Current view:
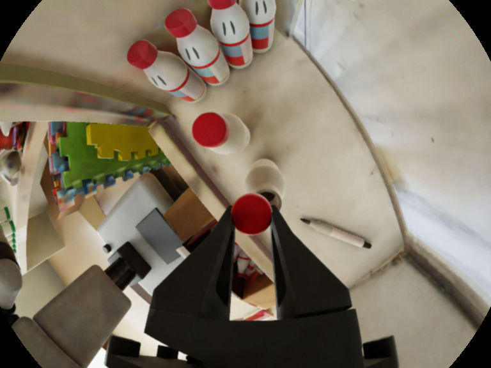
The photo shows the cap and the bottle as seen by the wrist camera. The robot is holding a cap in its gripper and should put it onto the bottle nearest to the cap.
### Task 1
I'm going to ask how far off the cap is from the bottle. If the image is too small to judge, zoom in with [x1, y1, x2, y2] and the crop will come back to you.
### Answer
[210, 150, 310, 250]
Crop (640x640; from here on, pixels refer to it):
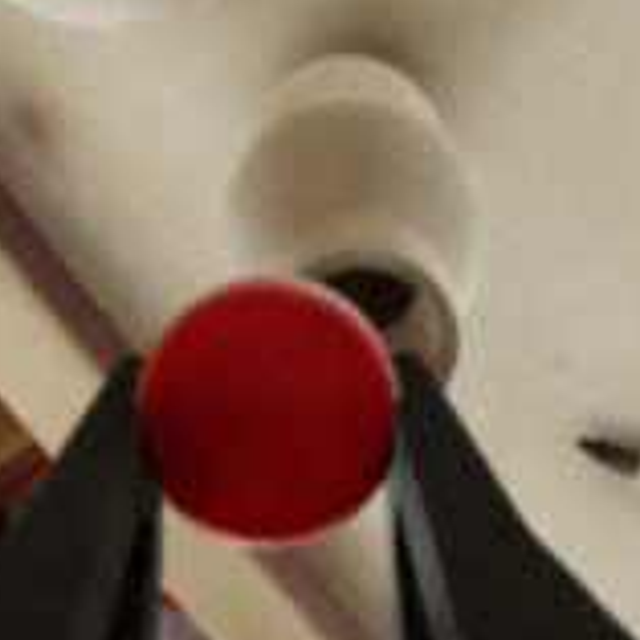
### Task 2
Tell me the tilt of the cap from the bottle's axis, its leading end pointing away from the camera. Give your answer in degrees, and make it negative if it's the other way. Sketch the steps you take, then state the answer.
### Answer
If it were straight, the cap would be seen about 21° from end-on
It's seen about 8° from end-on
Its back end leans 21 - 8 = 13° towards the camera, so its leading end points away from the camera
So: +13
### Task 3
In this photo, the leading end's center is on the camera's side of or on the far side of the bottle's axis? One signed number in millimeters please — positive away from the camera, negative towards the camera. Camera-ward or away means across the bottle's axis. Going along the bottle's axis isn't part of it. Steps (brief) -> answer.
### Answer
Leading end at (270, 397), bottle at (362, 344)
Gap along the axis ≈ 9.6 mm
Pushed straight on, it lands at (274, 366)
Its miss has a component of 25.0 px away from the camera
Scale that way ≈ 8.73 px/mm
Offset = 25.0 / 8.73 = 2.9 mm
So: +2.9
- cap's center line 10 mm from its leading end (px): (268, 412)
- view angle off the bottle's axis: 18 deg
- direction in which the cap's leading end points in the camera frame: [0.05, 0.01, 1.00]
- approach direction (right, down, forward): [0.08, -0.21, 0.97]
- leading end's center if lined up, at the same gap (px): (364, 374)
